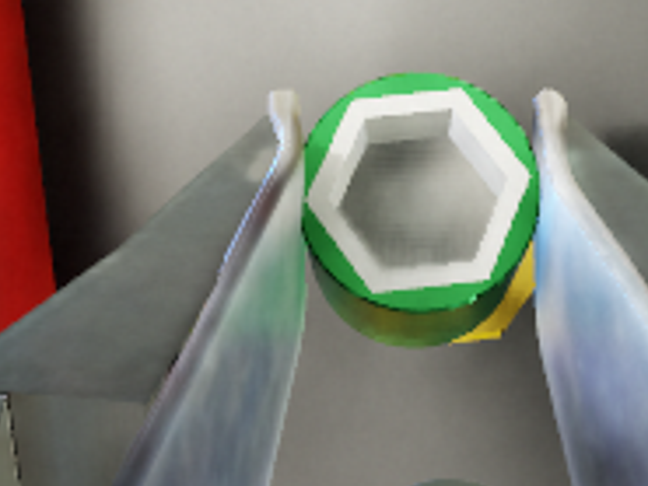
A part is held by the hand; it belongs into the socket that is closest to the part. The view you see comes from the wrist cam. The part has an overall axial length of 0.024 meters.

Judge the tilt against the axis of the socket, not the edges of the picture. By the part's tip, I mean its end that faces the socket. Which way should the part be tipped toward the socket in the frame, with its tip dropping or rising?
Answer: rising

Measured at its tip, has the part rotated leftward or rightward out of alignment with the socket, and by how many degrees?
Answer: Leftward, 15°

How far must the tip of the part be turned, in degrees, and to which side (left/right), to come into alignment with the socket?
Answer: 15 degrees, right

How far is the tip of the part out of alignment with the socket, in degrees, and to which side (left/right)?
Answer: 15 degrees, left

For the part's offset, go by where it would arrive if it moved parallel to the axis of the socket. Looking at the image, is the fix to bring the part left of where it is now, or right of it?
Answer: The fix is to bring it right.

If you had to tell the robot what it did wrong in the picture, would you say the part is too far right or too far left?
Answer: I'd say it's too far left.
